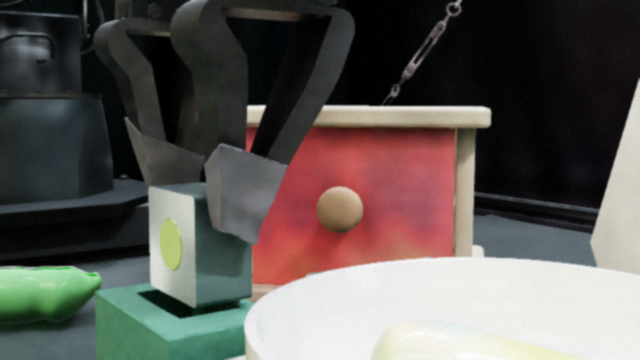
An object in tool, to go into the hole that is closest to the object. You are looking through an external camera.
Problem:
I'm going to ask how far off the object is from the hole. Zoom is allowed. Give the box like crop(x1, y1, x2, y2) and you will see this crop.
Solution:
crop(70, 100, 330, 360)
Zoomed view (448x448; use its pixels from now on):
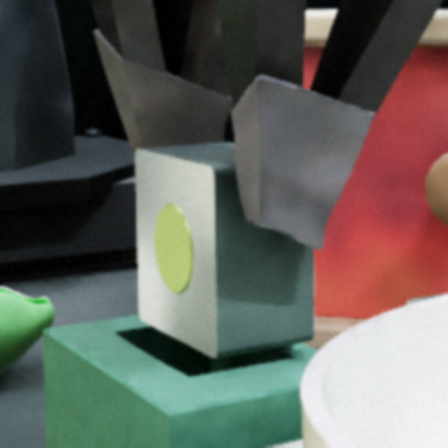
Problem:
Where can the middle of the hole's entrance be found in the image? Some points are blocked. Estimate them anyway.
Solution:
(200, 344)
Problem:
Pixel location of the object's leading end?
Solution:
(223, 330)
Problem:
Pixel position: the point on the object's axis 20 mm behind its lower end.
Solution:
(222, 236)
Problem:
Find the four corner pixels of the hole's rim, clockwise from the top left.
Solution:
(111, 332), (211, 316), (296, 357), (187, 377)
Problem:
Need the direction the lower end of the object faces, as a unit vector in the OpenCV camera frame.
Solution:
[0.00, 0.99, 0.11]
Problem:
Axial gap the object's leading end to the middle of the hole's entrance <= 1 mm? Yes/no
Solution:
no
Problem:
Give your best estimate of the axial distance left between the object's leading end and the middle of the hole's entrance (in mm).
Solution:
2.7
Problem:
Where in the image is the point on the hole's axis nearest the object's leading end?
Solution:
(200, 331)
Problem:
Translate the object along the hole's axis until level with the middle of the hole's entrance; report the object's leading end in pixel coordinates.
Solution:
(223, 343)
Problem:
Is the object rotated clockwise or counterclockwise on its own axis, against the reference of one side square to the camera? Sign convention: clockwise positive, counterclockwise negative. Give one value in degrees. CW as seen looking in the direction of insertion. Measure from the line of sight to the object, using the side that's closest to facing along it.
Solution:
-26
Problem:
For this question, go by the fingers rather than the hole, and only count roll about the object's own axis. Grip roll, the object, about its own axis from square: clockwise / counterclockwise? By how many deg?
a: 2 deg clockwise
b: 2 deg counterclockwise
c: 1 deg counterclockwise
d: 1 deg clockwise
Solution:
b
